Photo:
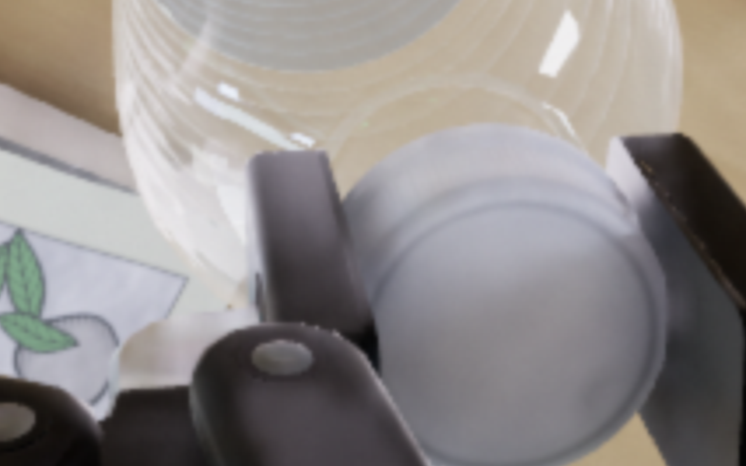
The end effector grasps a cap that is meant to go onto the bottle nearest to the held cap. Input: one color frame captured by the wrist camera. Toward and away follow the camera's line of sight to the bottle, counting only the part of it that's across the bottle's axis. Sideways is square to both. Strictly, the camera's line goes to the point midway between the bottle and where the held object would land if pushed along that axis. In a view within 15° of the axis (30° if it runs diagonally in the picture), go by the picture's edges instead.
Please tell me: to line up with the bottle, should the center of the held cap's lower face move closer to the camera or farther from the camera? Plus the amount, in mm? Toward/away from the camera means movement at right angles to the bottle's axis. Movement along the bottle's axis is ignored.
farther, 0.1 mm
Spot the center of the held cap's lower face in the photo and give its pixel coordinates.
[479, 277]
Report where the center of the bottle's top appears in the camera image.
[452, 217]
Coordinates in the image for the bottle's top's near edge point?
[396, 88]
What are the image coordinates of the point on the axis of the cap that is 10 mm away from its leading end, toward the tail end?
[502, 328]
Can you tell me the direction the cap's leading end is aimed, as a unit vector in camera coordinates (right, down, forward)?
[-0.05, -0.31, 0.95]
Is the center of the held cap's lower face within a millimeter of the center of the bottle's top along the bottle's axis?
no
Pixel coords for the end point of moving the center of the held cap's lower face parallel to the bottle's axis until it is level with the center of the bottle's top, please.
[452, 215]
